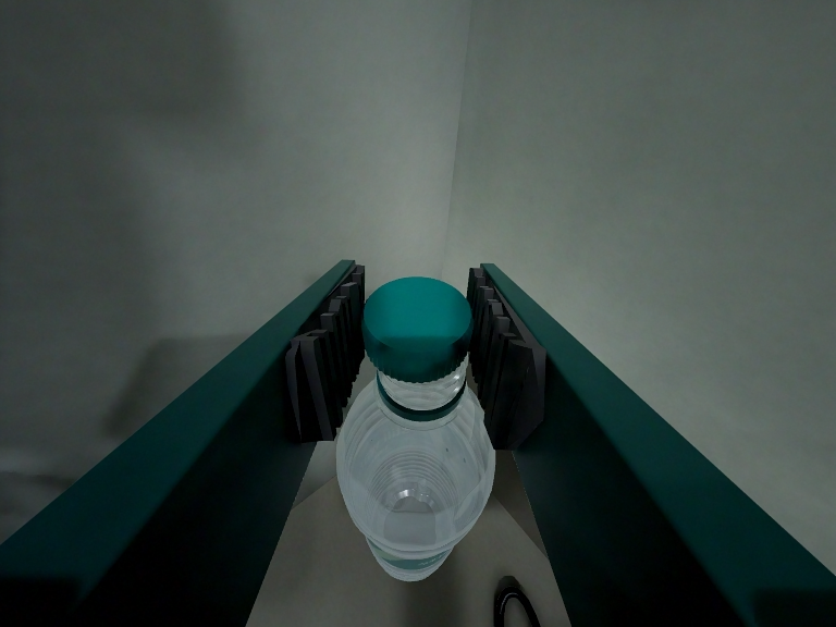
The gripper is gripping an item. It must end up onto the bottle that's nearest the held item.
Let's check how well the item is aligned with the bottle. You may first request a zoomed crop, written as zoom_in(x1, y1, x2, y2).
zoom_in(330, 280, 520, 470)
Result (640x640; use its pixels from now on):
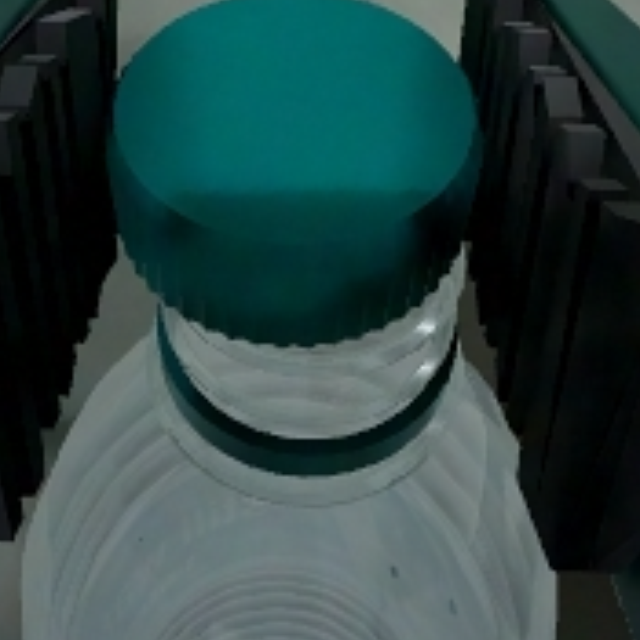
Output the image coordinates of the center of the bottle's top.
x=313, y=237
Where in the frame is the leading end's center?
x=292, y=192
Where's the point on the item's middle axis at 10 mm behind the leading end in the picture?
x=294, y=115
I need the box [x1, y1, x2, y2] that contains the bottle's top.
[159, 135, 467, 373]
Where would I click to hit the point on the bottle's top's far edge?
x=317, y=132
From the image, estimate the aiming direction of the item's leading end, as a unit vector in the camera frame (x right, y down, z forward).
[-0.02, 0.70, 0.71]
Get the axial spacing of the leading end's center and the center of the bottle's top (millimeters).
3
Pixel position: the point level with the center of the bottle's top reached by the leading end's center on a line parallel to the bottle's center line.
x=291, y=213
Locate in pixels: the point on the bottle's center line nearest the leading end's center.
x=314, y=215
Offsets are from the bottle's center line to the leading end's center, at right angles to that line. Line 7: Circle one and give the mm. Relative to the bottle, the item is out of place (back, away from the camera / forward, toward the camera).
Back, away from the camera, 3 mm
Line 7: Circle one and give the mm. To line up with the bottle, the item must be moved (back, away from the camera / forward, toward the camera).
Forward, toward the camera, 3 mm
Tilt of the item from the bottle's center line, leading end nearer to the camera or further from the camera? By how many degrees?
4 degrees further
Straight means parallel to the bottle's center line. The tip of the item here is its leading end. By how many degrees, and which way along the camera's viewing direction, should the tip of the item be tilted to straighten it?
4° toward the camera
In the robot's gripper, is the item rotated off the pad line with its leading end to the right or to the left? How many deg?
0 degrees
